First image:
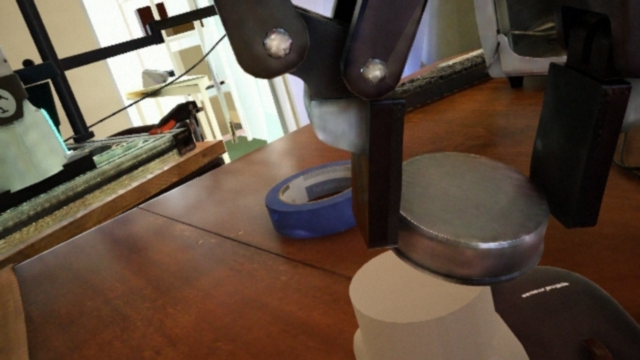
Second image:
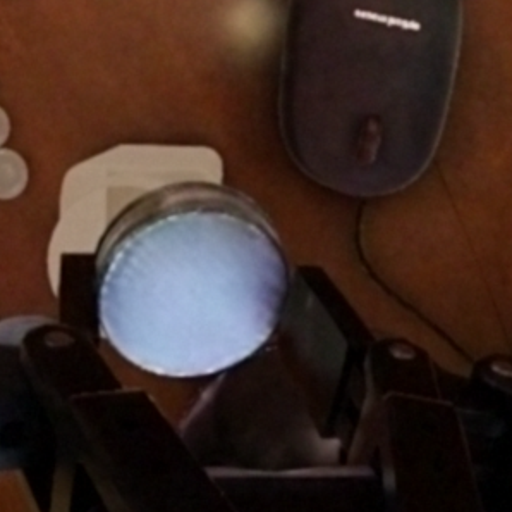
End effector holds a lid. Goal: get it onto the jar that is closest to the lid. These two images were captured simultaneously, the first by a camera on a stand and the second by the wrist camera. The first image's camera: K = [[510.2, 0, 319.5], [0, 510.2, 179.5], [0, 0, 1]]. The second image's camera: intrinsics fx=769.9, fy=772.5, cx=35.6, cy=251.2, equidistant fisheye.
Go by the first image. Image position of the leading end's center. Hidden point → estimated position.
(458,228)
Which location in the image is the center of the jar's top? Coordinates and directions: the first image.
(415,277)
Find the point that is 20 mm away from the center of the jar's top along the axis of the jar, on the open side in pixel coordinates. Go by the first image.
(399,213)
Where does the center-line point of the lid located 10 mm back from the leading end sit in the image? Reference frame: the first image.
(464,198)
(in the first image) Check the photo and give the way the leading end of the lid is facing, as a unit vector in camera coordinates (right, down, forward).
[-0.01, 0.83, 0.55]
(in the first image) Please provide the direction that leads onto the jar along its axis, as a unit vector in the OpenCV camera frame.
[0.26, 0.91, 0.33]
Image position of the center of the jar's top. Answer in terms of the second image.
(124,265)
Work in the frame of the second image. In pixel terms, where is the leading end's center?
(187,270)
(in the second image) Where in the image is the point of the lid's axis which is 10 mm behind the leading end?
(193,295)
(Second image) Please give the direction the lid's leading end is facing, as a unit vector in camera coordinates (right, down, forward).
[0.02, -0.49, 0.87]
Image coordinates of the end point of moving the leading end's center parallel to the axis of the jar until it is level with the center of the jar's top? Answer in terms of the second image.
(189,261)
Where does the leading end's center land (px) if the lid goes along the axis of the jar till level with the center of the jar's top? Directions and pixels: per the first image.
(464,256)
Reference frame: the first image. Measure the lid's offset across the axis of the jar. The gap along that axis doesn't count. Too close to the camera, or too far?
Too far.
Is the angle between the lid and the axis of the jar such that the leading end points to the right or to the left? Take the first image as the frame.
Left
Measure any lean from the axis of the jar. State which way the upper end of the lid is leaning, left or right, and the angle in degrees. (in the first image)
Right, 17 degrees
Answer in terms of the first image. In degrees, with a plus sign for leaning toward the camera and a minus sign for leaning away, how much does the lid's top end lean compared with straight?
+12°
